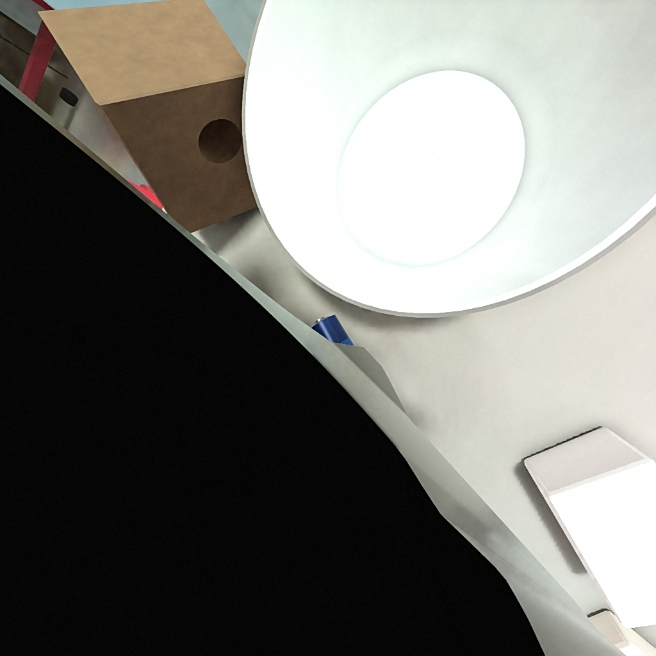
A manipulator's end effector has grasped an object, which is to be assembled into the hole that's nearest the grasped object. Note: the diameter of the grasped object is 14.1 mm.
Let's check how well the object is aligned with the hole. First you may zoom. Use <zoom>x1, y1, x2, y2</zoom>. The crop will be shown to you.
<zoom>90, 100, 400, 410</zoom>
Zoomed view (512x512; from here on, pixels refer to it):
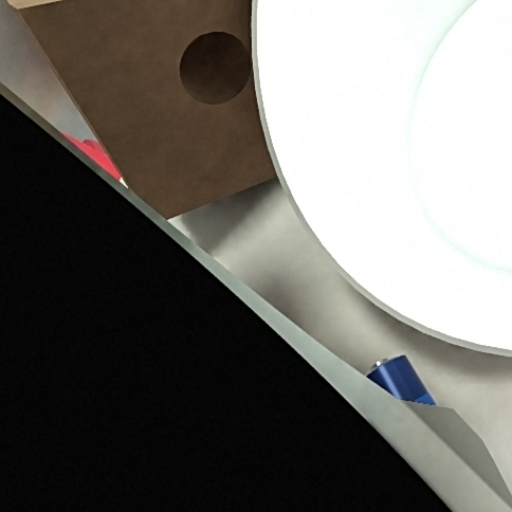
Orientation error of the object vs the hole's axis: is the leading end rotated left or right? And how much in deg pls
1° right
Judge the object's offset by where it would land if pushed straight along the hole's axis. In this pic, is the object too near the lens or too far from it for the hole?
Too far
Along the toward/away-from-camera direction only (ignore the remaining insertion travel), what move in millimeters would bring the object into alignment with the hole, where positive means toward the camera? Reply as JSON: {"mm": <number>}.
{"mm": 6.2}
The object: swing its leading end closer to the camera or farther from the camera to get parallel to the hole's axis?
closer
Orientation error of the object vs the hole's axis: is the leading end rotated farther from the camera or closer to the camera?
farther
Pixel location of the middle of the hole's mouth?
(216, 70)
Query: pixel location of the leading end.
(378, 363)
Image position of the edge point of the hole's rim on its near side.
(196, 37)
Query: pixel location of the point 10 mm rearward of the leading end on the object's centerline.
(398, 396)
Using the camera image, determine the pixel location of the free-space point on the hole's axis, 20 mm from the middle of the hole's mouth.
(260, 137)
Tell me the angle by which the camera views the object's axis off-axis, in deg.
80
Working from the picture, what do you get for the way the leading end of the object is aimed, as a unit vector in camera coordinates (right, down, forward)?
[-0.52, -0.84, 0.12]
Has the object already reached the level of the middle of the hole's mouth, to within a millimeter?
no
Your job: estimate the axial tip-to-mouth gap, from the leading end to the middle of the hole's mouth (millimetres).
82.3
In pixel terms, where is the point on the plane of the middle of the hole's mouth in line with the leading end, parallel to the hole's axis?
(209, 102)
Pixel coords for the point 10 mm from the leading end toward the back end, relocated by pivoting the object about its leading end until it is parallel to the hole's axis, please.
(399, 395)
